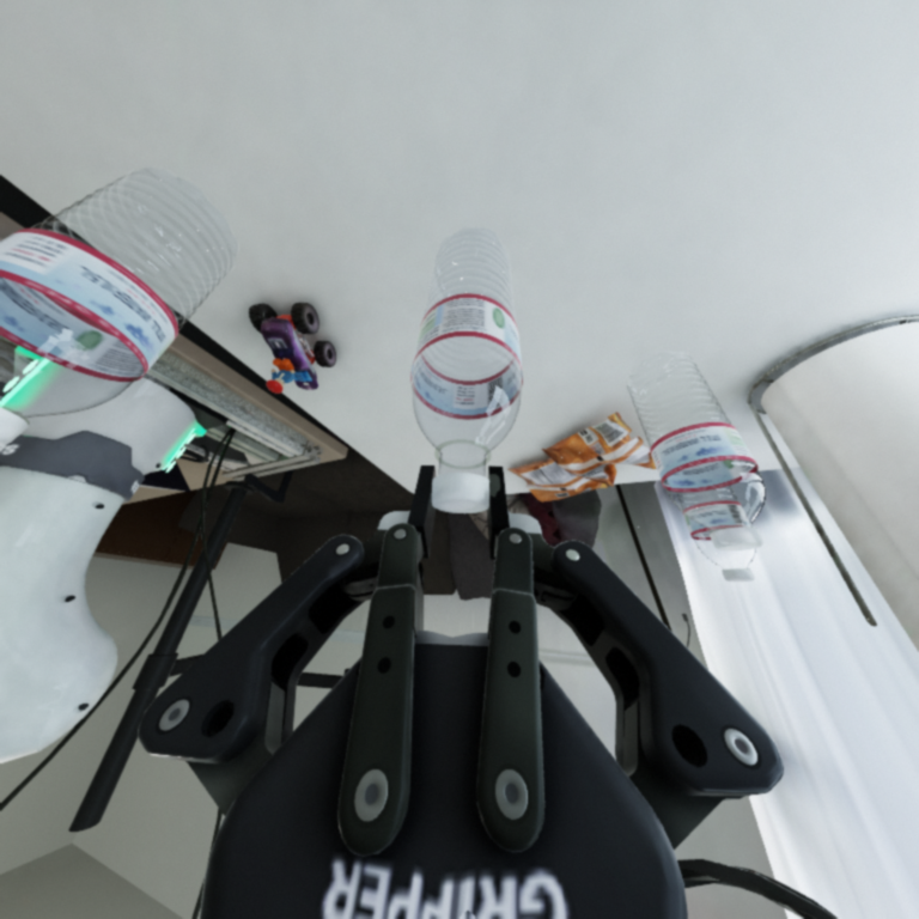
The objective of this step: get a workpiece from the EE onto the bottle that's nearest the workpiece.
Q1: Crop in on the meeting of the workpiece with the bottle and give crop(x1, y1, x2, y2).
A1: crop(420, 420, 540, 540)
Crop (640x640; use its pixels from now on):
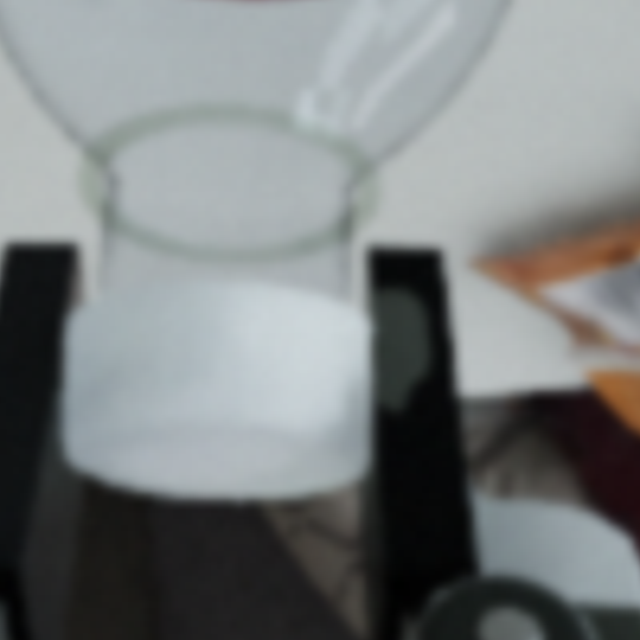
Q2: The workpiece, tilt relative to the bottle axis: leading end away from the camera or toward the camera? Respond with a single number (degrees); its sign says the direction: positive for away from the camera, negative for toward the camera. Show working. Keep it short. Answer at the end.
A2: Leading end at [222, 337]
10 mm back along its center line: [218, 447]
If it were straight, that would be at [216, 444]
The difference has a component of 3.9 px away from the camera
At about 4.13 px/mm, that's 3.9 / 4.13 = 0.9 mm
Its rear end leans asin(0.9 / 10) = 5° that way, so its leading end points toward the camera
So: -5
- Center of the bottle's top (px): [223, 292]
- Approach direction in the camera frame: [0.05, -0.87, 0.49]
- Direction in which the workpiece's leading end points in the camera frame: [0.04, -0.91, 0.41]
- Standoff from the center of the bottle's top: 3.3 mm
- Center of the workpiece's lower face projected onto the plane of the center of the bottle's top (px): [224, 304]
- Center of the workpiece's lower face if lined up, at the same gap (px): [221, 326]
